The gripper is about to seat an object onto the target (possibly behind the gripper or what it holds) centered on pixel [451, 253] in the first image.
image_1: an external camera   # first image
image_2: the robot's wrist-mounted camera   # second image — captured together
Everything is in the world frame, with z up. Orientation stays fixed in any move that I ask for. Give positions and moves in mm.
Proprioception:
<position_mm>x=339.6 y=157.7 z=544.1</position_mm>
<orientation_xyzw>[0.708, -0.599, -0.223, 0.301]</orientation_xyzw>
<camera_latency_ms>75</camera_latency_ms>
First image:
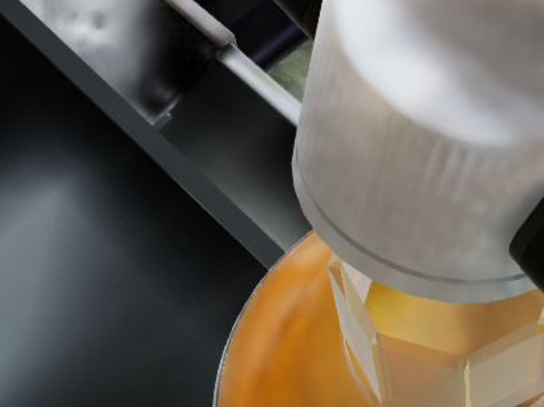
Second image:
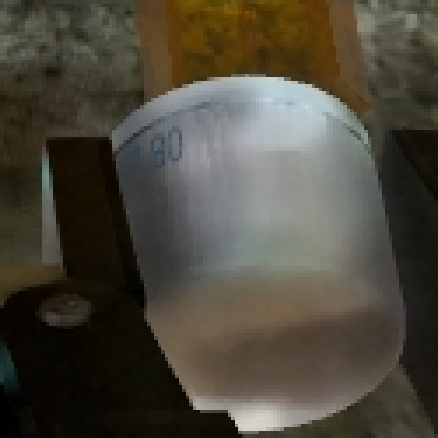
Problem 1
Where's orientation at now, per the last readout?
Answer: [0.708, -0.599, -0.223, 0.301]

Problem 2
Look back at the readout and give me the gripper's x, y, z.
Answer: x=339.6 y=157.7 z=544.1
